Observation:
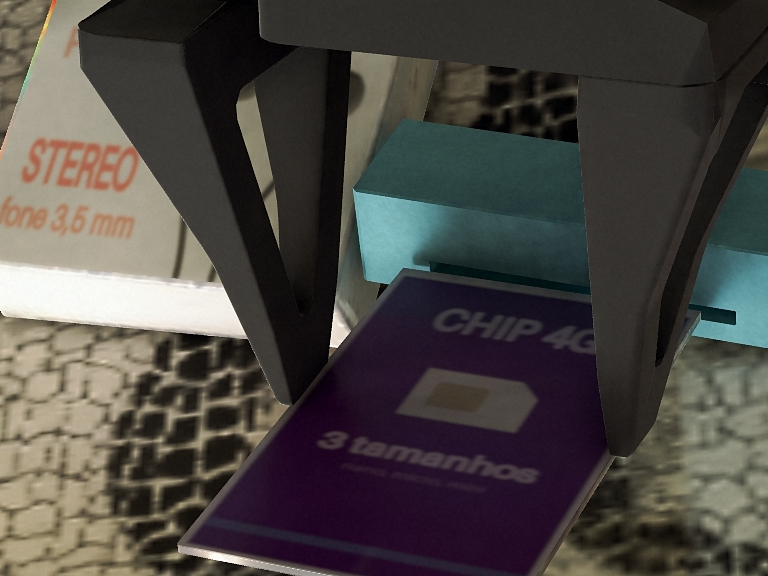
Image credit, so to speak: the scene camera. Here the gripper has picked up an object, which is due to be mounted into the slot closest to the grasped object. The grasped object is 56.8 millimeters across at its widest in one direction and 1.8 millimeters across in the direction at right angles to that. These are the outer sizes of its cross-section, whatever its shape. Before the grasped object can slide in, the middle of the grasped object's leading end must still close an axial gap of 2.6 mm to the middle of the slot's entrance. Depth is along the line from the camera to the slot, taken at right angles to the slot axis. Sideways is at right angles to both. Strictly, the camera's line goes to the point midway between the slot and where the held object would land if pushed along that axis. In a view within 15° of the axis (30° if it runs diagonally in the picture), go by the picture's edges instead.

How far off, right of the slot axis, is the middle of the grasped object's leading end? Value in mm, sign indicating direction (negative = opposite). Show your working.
Leading end at [549, 293], slot at [579, 292]
Gap along the axis ≈ 2.6 mm
Pushed straight in, it lands at [554, 284]
Its miss has a component of 25.8 px left
Scale that way ≈ 5.58 px/mm
Offset = 25.8 / 5.58 = 4.6 mm
=> -4.6

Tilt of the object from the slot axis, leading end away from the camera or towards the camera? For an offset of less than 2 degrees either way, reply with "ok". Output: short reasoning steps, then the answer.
If it were straight, the object would be seen about 42° from end-on
It's seen about 36° from end-on
Its back end leans 42 - 36 = 6° towards the camera, so its leading end points away from the camera
=> away

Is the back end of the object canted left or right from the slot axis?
left

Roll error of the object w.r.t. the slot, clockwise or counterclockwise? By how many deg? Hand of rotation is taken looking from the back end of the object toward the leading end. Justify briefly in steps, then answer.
Across its leading end, its midline runs from [403, 271] to [701, 315]
Matched to the slot, that would run from [403, 269] to [701, 318]
So it's rolled about 1° counterclockwise
=> counterclockwise, 1 degree

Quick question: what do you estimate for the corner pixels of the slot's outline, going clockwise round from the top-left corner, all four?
[429, 260], [735, 311], [736, 325], [430, 274]

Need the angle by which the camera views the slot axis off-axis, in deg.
41 degrees

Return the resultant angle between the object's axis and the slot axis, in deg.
6 degrees
